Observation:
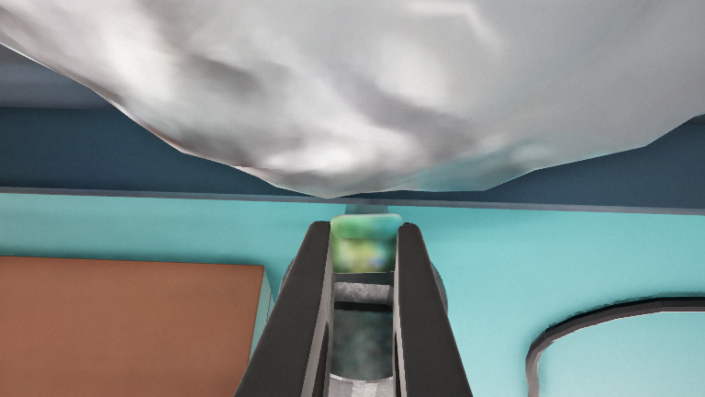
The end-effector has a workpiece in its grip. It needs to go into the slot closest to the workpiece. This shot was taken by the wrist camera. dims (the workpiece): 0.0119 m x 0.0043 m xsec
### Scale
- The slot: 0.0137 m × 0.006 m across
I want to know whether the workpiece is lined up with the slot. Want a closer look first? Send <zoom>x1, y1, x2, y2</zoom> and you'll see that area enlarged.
<zoom>270, 180, 450, 360</zoom>
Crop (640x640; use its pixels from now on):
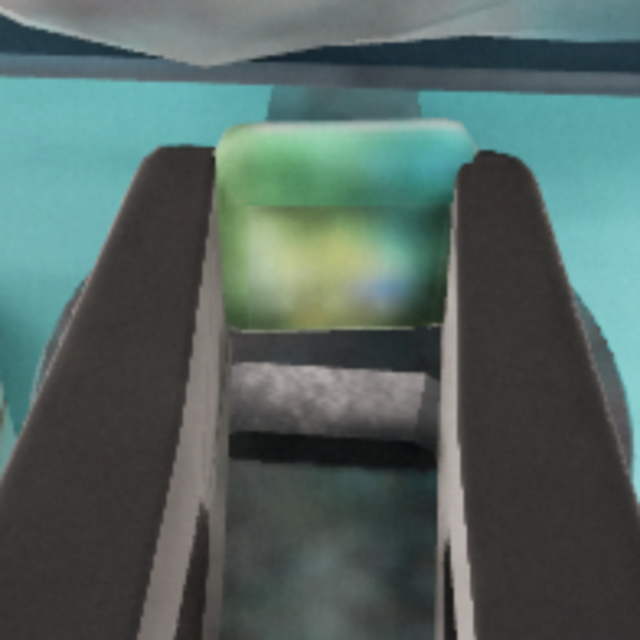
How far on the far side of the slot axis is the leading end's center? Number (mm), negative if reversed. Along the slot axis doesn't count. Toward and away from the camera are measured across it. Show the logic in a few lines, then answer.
Leading end at (336, 304), slot at (332, 416)
Gap along the axis ≈ 13.4 mm
Pushed straight in, it lands at (322, 429)
Its miss has a component of 14.5 px toward the camera
Scale that way ≈ 16.4 px/mm
Offset = 14.5 / 16.4 = 0.9 mm
So: -0.9
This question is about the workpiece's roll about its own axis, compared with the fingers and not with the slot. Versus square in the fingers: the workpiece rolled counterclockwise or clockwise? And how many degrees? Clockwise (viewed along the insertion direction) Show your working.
Across its leading end, its midline runs from (215, 307) to (456, 301)
Square in the fingers, that would run from (215, 298) to (456, 311)
So it's rolled about 5° counterclockwise
So: Counterclockwise, 5°
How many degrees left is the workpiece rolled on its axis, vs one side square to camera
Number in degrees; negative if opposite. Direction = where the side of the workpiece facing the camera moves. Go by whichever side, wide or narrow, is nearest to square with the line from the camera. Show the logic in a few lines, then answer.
Across its leading end, its midline runs from (215, 307) to (456, 301)
Square to the camera, that would run from (216, 295) to (456, 313)
So it's rolled about 7° right
So: -7
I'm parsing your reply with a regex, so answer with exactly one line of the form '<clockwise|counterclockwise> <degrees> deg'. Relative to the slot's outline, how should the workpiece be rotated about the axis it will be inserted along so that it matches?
clockwise 5 deg
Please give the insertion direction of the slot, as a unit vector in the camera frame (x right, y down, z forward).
[-0.04, 0.61, 0.79]
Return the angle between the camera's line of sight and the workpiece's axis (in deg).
30°
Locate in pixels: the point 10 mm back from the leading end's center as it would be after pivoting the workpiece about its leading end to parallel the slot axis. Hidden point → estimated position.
(349, 192)
